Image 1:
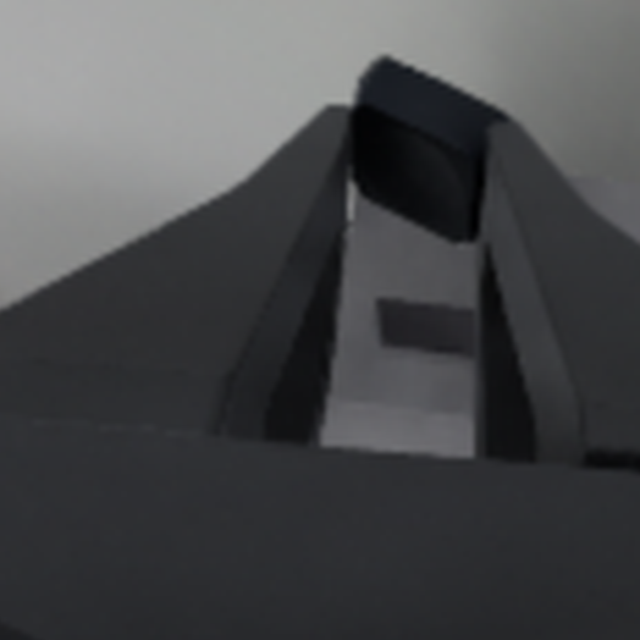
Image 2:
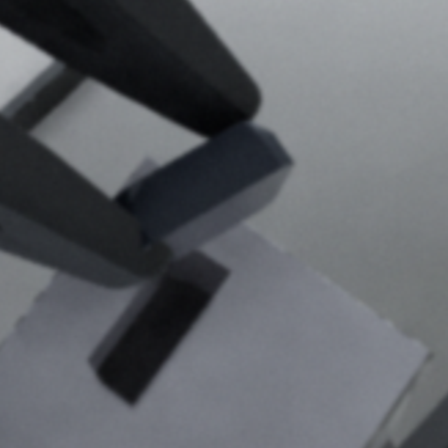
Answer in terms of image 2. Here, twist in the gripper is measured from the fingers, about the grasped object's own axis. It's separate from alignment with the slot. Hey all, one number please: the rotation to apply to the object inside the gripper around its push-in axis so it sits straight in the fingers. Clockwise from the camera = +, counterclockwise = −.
-28.7°

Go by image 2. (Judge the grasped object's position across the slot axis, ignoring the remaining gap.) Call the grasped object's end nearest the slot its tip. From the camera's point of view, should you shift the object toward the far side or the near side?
The near side

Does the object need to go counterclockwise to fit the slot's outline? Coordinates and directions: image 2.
Yes

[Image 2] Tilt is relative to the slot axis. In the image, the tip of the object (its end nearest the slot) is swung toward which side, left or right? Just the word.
left

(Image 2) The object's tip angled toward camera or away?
away
